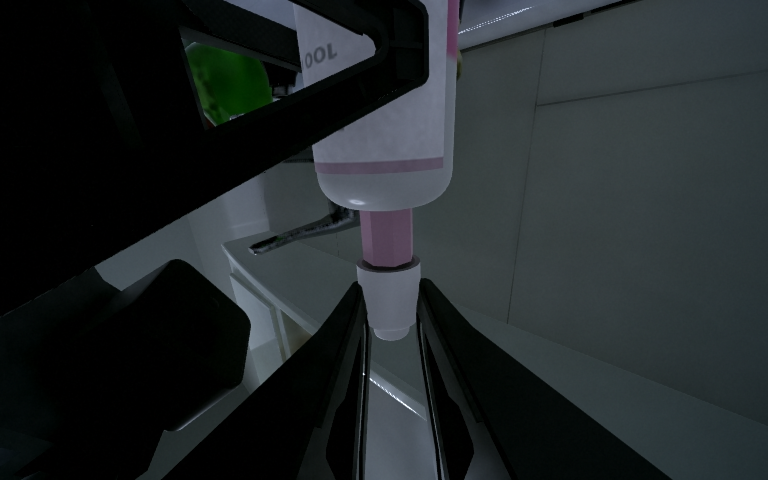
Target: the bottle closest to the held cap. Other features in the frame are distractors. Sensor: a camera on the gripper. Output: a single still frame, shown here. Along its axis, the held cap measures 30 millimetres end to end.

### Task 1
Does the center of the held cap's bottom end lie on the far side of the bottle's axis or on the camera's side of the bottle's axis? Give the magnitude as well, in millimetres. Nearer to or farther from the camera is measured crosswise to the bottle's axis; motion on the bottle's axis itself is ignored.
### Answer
0.0 mm
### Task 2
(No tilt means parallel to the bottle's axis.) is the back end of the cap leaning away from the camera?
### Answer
no
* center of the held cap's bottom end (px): [388, 260]
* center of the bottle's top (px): [388, 256]
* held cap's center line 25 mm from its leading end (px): [391, 320]
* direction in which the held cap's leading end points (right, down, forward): [-0.05, -0.97, -0.25]
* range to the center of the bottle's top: 9.7 cm
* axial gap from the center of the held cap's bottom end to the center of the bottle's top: 1.8 mm
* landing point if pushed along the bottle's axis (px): [388, 256]
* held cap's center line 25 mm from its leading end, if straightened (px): [391, 317]
